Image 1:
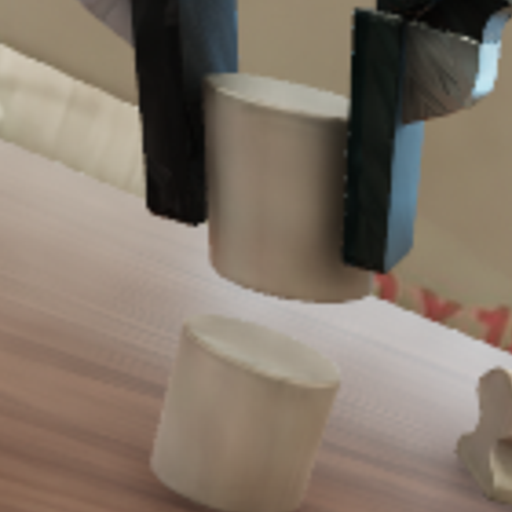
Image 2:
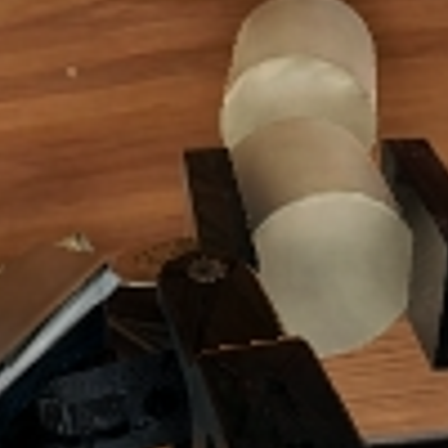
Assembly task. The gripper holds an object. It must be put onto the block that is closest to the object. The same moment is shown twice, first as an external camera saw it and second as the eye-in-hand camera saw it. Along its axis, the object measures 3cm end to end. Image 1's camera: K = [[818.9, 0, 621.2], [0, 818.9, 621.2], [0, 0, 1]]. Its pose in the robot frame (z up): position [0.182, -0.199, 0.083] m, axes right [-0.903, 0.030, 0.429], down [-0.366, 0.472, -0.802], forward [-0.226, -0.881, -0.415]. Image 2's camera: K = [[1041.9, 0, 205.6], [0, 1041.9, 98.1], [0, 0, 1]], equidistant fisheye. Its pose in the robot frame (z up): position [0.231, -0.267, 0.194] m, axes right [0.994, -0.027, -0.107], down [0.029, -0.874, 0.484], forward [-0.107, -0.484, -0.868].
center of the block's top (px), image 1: [266, 347]
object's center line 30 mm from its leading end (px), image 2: [327, 278]
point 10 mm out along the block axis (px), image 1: [280, 297]
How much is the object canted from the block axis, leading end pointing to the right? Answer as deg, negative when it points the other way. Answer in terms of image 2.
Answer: -11
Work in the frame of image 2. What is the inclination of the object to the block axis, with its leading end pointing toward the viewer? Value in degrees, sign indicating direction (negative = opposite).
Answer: -9
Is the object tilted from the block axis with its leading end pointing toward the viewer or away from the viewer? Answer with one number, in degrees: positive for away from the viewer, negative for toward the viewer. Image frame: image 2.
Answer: 9
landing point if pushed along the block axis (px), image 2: [297, 151]
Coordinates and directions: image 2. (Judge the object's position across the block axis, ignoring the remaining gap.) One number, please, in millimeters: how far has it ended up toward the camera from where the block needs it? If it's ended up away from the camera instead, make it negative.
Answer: -5.3 mm
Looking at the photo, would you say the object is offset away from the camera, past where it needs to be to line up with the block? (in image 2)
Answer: Yes
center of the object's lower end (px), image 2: [294, 192]
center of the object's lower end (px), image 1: [294, 276]
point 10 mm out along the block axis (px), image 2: [296, 156]
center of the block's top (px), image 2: [298, 127]
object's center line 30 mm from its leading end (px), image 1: [296, 95]
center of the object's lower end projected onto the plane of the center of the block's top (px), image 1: [276, 343]
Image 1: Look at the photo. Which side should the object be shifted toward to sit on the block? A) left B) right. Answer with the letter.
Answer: A
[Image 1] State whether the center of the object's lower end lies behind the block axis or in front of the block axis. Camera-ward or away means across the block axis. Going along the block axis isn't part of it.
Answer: behind
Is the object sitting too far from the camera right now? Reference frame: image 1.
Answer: Yes
